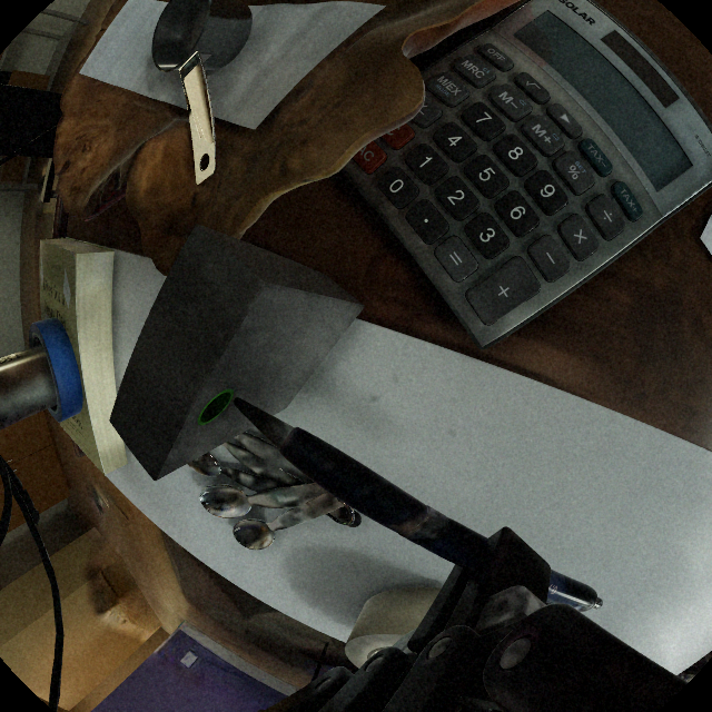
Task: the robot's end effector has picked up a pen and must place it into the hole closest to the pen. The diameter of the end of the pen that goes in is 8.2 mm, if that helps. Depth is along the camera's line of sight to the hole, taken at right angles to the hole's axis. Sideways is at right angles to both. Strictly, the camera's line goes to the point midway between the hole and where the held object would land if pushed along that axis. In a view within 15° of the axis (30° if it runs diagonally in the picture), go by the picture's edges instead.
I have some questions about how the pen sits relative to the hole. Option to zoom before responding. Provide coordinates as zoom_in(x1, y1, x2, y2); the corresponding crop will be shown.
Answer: zoom_in(140, 330, 340, 530)
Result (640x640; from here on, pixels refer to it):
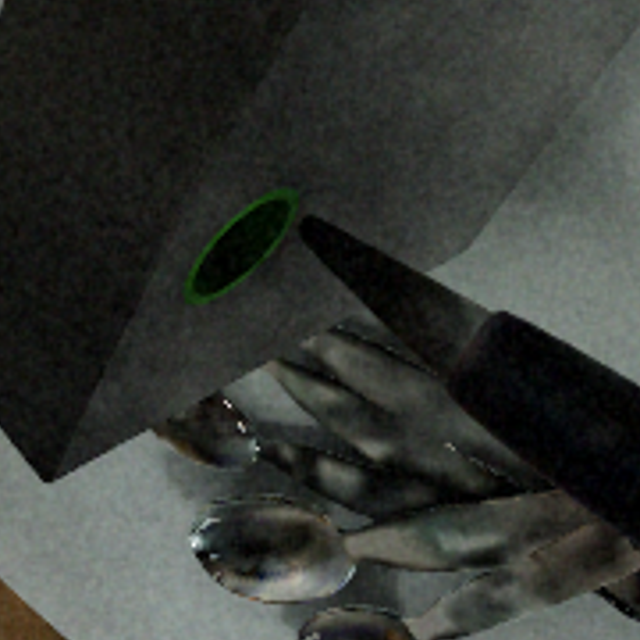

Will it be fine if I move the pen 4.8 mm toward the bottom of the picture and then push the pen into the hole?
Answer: No. Swing the pen's back end 7.2° toward the bottom of the picture, pivoting on its leading end. Then make that move, and guide it straight in.
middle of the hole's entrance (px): [242, 247]
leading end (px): [301, 221]
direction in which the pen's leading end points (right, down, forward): [-0.82, -0.56, 0.05]
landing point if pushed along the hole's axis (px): [283, 203]
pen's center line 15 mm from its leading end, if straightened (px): [437, 355]
